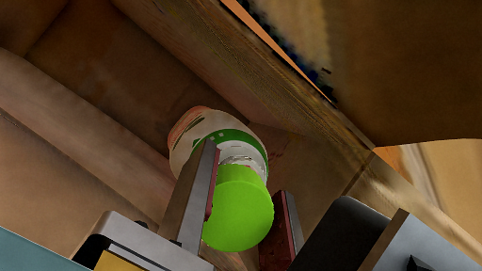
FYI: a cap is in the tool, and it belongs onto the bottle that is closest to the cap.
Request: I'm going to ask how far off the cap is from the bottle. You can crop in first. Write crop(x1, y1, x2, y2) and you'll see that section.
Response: crop(140, 100, 300, 260)
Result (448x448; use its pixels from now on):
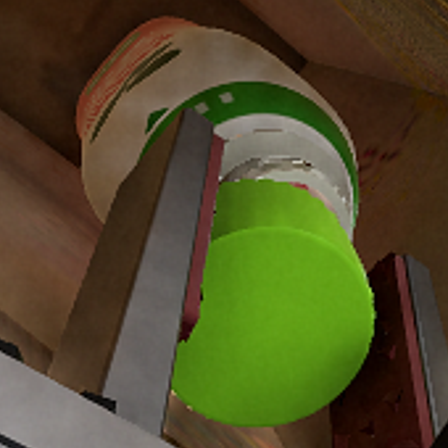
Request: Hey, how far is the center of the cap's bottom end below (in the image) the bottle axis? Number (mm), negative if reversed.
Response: -1.2
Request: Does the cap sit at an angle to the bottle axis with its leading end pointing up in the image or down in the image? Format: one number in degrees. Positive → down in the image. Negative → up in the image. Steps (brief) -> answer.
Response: Leading end at (250, 277)
10 mm back along its center line: (259, 308)
If it were straight, that would be at (265, 299)
The difference has a component of 9.4 px down in the image
At about 6.93 px/mm, that's 9.4 / 6.93 = 1.4 mm
Its rear end leans asin(1.4 / 10) = 8° that way, so its leading end points up in the image
=> -8
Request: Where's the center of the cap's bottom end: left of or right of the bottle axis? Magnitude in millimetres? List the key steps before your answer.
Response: Leading end at (250, 277), bottle at (285, 238)
Gap along the axis ≈ 23.3 mm
Pushed straight on, it lands at (224, 236)
Its miss has a component of 61.6 px left
Scale that way ≈ 5.58 px/mm
Offset = 61.6 / 5.58 = 11.0 mm
=> Left, 11.0 mm
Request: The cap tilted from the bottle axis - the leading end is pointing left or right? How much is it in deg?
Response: Right, 5 deg
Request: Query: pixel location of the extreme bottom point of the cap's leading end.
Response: (249, 371)
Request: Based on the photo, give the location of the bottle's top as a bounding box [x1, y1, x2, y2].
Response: [217, 170, 351, 306]
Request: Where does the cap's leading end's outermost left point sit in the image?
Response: (144, 281)
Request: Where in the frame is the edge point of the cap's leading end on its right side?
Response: (353, 273)
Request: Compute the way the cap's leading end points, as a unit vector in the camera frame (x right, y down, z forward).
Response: [-0.15, -0.25, 0.96]
